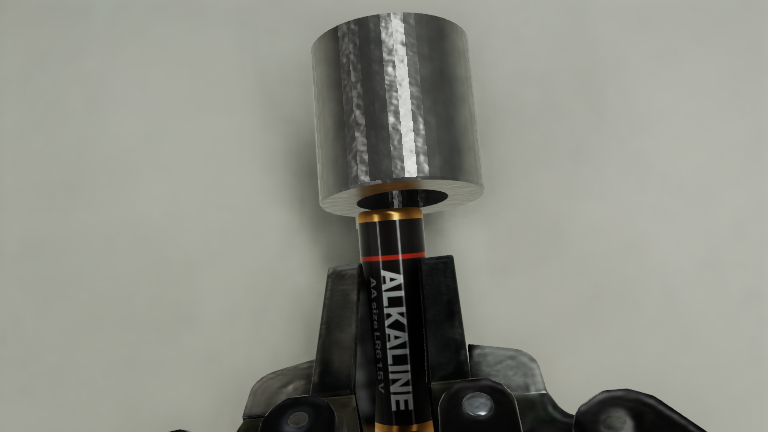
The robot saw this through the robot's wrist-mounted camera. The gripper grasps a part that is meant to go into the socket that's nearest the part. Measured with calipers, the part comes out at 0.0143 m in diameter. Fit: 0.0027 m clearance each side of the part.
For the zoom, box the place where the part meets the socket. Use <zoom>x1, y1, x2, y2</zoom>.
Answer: <zoom>190, 62, 560, 432</zoom>
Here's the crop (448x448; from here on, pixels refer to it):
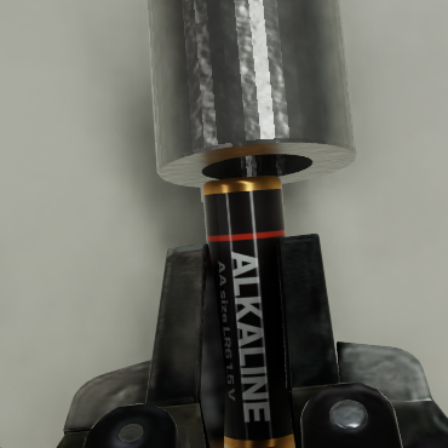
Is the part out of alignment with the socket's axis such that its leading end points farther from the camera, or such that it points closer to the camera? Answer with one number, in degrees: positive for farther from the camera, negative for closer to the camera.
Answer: -9.6
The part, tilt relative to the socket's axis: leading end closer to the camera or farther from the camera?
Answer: Closer
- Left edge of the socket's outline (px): (200, 172)
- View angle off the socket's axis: 77.6 deg
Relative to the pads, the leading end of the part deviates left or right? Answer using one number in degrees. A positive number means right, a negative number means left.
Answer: 2.6
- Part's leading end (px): (241, 178)
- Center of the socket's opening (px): (257, 167)
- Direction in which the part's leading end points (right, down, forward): [-0.08, -1.00, 0.03]
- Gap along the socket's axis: 0.14 cm
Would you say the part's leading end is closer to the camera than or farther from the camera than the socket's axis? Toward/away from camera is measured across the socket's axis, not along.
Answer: Farther
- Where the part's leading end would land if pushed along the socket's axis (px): (240, 171)
